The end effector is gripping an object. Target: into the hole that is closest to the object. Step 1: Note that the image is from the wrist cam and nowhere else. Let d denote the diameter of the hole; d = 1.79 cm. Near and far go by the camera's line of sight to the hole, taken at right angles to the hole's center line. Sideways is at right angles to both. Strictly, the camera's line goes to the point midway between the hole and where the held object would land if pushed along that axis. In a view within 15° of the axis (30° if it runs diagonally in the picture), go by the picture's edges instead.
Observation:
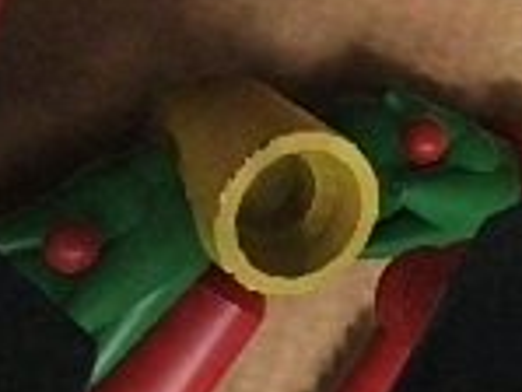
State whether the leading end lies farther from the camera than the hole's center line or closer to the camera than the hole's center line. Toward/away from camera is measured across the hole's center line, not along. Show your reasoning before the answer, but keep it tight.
Leading end at (413, 294), hole at (300, 214)
Gap along the axis ≈ 35.6 mm
Pushed straight in, it lands at (280, 194)
Its miss has a component of 28.0 px closer to the camera
Scale that way ≈ 6.28 px/mm
Offset = 28.0 / 6.28 = 4.5 mm
=> Closer
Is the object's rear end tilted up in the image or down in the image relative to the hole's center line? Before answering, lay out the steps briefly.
Leading end at (413, 294)
10 mm back along its center line: (464, 307)
If it were straight, that would be at (457, 327)
The difference has a component of 20.2 px up in the image
At about 8.88 px/mm, that's 20.2 / 8.88 = 2.3 mm
Its rear end leans asin(2.3 / 10) = 13° that way, so its leading end points down in the image
=> Up
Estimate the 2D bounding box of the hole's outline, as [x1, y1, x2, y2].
[235, 149, 361, 277]
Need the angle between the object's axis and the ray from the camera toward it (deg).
36
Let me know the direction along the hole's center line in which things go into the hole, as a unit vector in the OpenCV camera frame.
[-0.62, -0.32, 0.72]
